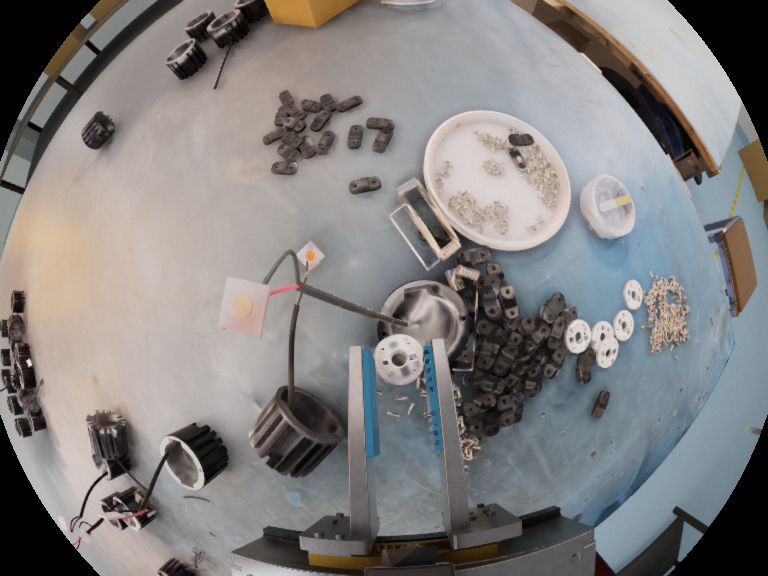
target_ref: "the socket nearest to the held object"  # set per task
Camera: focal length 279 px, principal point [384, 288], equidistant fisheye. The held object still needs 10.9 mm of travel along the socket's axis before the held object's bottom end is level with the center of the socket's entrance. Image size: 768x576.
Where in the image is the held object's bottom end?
[398, 359]
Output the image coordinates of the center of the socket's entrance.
[424, 326]
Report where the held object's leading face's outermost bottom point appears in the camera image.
[398, 383]
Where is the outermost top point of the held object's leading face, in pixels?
[398, 334]
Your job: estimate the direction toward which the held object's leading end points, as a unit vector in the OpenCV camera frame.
[0.05, -0.02, 1.00]
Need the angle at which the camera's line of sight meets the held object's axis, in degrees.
15.8°
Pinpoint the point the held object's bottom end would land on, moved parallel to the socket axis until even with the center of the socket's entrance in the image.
[399, 356]
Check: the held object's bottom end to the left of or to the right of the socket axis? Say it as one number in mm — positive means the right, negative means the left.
-13.5
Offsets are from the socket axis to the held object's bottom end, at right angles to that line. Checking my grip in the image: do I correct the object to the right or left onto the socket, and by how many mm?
Right, 13.5 mm
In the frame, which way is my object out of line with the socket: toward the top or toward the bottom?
bottom
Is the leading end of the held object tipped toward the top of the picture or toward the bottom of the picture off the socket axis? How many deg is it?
Can't tell exactly from this view: probably between 43.0° up and 2.0° down. I'd look again from closer, or from another side.
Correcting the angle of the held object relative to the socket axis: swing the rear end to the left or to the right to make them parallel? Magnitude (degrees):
Can't tell exactly from this view: probably between 23.0° left and 22.0° right. A closer look or another angle would help.
